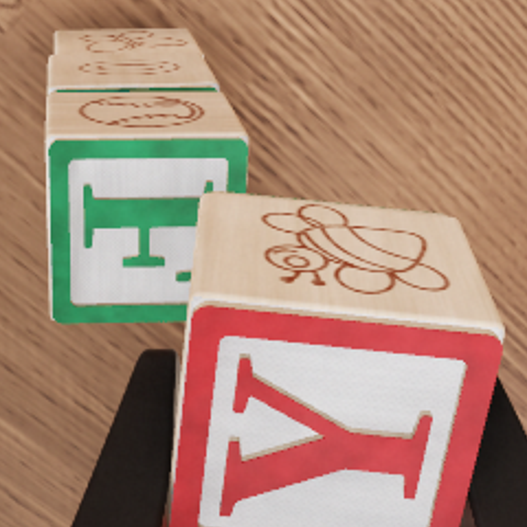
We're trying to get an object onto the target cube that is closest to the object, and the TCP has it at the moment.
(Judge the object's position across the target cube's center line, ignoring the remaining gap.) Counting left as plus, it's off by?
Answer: -16.7 mm
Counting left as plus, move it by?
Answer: 16.7 mm
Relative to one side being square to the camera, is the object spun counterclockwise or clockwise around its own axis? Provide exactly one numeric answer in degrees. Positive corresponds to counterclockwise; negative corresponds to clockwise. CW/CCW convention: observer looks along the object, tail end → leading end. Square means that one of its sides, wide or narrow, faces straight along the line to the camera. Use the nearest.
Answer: -13
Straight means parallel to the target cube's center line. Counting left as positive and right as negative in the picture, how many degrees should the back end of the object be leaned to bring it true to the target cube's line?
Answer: -10°
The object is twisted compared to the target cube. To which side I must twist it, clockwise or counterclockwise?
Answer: Counterclockwise
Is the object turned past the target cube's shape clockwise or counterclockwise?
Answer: clockwise
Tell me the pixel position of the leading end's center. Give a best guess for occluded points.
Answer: (311, 312)
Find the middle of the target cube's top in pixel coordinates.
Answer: (148, 234)
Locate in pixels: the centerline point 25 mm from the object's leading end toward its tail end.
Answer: (323, 425)
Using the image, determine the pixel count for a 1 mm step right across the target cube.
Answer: 6.8
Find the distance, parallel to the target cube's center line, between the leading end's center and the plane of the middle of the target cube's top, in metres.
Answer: 0.0341 m
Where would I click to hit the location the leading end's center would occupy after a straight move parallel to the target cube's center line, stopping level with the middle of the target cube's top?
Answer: (263, 218)
